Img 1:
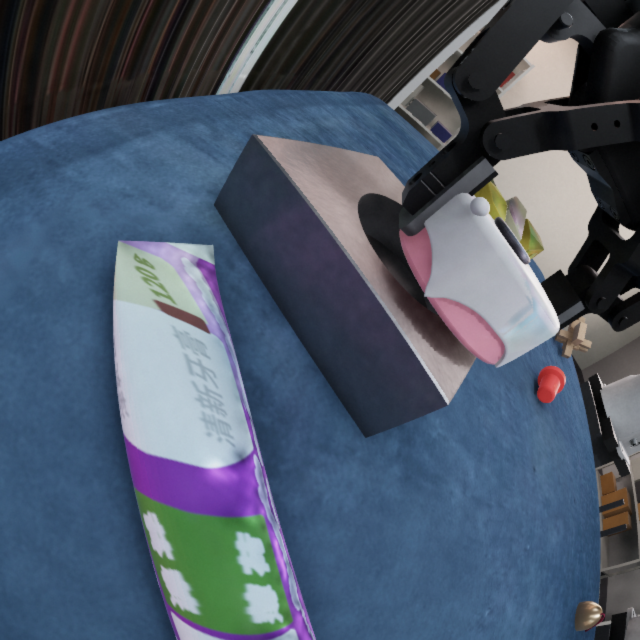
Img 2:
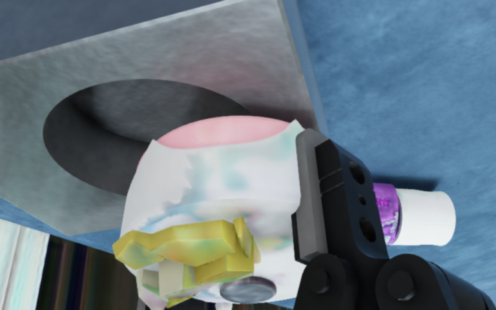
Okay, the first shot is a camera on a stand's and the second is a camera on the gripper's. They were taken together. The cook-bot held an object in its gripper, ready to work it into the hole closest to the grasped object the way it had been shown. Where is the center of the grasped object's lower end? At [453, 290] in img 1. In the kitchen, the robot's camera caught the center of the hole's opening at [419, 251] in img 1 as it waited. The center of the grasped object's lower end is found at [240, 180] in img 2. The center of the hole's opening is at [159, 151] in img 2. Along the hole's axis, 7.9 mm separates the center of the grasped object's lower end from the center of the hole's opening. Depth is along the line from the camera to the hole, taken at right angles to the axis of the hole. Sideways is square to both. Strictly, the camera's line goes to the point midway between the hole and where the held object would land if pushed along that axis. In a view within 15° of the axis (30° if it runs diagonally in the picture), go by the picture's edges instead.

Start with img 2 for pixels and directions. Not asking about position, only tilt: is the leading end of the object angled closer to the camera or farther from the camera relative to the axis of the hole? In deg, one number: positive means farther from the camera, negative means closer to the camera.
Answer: 5
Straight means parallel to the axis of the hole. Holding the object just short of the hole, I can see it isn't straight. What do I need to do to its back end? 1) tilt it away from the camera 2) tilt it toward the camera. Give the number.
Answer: 1
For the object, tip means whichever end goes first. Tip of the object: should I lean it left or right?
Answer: Left.
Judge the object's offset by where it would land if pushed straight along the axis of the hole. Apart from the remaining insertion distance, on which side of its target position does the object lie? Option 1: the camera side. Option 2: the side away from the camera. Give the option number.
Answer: 2
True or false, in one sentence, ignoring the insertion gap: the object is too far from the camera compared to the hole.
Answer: True, it is too far from the camera.
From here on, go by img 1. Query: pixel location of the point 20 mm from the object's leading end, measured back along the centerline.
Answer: [493, 262]
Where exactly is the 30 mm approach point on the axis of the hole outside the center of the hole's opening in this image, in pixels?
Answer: [468, 210]
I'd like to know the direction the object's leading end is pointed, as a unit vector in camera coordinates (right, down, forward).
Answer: [-0.62, 0.51, 0.60]
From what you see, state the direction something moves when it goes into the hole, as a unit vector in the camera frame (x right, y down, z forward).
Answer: [-0.56, 0.49, 0.67]
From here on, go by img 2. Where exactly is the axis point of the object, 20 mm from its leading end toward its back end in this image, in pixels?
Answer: [240, 234]
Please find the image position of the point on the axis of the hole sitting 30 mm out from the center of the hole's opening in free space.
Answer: [153, 237]
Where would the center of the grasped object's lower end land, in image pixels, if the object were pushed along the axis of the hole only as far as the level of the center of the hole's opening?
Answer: [239, 160]
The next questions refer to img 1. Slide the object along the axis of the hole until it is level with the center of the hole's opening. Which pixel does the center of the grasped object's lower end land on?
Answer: [439, 300]
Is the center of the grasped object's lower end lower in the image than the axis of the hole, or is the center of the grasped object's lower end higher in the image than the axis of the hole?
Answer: Lower
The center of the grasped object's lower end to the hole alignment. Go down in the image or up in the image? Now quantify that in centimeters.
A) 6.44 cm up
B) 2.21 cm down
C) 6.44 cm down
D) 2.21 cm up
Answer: D
